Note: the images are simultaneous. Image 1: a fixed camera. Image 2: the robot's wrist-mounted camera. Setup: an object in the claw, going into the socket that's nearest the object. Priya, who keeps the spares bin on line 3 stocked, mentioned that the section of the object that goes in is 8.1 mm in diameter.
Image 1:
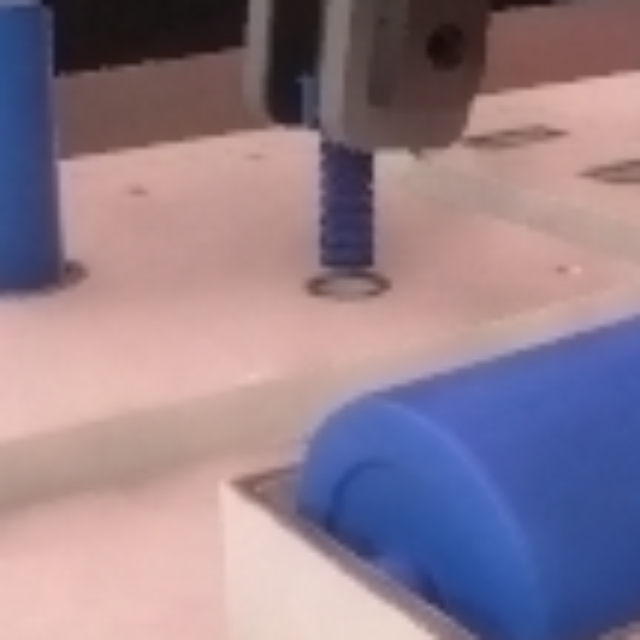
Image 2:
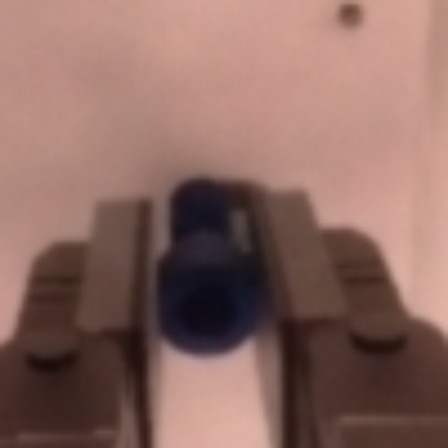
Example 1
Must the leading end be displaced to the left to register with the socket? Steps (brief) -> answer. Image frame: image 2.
Leading end at [199, 202], socket at [237, 219]
Gap along the axis ≈ 1.2 mm
Pushed straight in, it lands at [198, 198]
Its miss has a component of 36.4 px to the left
Scale that way ≈ 7.34 px/mm
Offset = 36.4 / 7.34 = 5.0 mm
So: no
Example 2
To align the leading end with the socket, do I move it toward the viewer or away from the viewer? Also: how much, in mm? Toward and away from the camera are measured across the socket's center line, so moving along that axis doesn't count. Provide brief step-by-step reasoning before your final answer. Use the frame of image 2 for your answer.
Image 2: leading end at [199, 202], socket at [237, 219]
Image 1: leading end at [346, 263], socket at [347, 284]
Let g be the gap along the axis, d the offset away from image 2's camera, and s the offset to the right in image 2
s ≈ -5.0 mm
In image 2 it looks -2.9 mm out along the axis: 0.5 g + 0.87 d + 0.02 s = -2.9
In image 1 it looks 3.1 mm out along the axis: 0.95 g - 0.19 d - 0.24 s = 3.1
Solving: g = 1.2 mm, d = -3.9 mm
So: 3.9 mm away
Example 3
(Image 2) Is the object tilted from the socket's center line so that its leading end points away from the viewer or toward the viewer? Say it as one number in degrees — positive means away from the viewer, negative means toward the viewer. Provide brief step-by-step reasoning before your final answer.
If it were straight, the object would be seen about 29° from end-on
It's seen about 27° from end-on
Its back end leans 29 - 27 = 2° toward the viewer, so its leading end points away from the viewer
So: 2
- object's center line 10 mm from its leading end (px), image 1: [346, 196]
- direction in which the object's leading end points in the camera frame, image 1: [0.01, 0.98, 0.19]
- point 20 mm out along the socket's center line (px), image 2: [247, 299]
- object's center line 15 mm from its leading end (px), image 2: [203, 257]
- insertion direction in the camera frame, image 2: [0.00, -0.46, 0.89]
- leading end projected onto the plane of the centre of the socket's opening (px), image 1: [347, 271]
